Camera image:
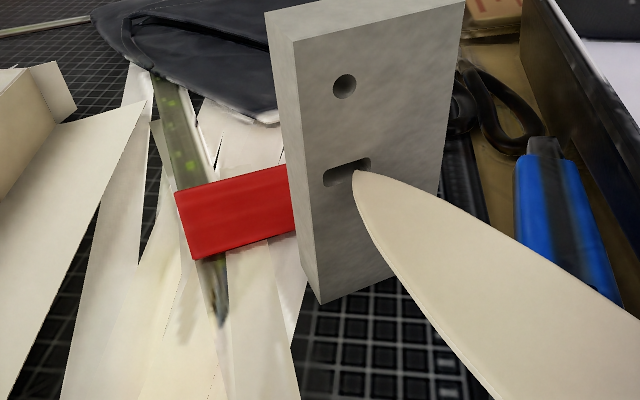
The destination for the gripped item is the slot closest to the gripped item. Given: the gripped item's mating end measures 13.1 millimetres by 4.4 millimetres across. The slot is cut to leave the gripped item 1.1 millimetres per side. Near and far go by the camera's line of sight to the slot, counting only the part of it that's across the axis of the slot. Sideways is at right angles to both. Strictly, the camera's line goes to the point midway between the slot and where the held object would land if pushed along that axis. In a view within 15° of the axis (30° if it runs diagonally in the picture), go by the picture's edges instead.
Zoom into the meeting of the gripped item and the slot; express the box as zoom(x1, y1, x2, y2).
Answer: zoom(300, 100, 500, 300)
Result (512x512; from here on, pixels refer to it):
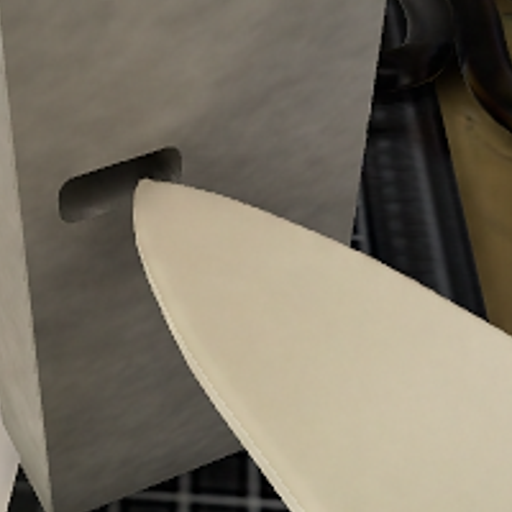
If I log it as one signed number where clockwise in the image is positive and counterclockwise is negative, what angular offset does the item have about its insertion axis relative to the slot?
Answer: -8°
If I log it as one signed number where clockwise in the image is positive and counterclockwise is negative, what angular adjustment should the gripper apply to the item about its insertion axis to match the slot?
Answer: 8°
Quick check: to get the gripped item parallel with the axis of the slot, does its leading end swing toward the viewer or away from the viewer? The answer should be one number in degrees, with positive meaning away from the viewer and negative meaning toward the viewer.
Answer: -12
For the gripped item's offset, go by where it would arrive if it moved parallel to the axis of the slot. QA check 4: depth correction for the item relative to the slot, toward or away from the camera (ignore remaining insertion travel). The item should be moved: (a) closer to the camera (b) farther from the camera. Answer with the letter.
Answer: a
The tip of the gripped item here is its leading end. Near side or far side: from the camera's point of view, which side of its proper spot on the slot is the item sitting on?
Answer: Far side
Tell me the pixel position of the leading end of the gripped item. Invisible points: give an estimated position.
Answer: (142, 191)
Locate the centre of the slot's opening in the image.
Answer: (121, 185)
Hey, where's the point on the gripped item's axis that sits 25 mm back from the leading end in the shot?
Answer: (253, 289)
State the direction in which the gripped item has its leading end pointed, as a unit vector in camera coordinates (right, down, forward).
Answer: [-0.36, -0.42, 0.84]
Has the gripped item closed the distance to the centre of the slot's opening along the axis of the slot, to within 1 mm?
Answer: Yes
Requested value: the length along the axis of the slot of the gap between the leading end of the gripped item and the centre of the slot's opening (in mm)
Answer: 1 mm
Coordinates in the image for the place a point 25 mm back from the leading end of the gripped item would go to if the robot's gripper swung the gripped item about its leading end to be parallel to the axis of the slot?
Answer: (256, 335)
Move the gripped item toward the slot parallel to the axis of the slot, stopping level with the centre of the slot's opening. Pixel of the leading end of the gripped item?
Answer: (139, 187)
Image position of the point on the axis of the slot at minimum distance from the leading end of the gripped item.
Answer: (124, 189)
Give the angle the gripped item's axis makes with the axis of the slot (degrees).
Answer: 13 deg
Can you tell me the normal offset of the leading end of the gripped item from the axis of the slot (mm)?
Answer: 3 mm
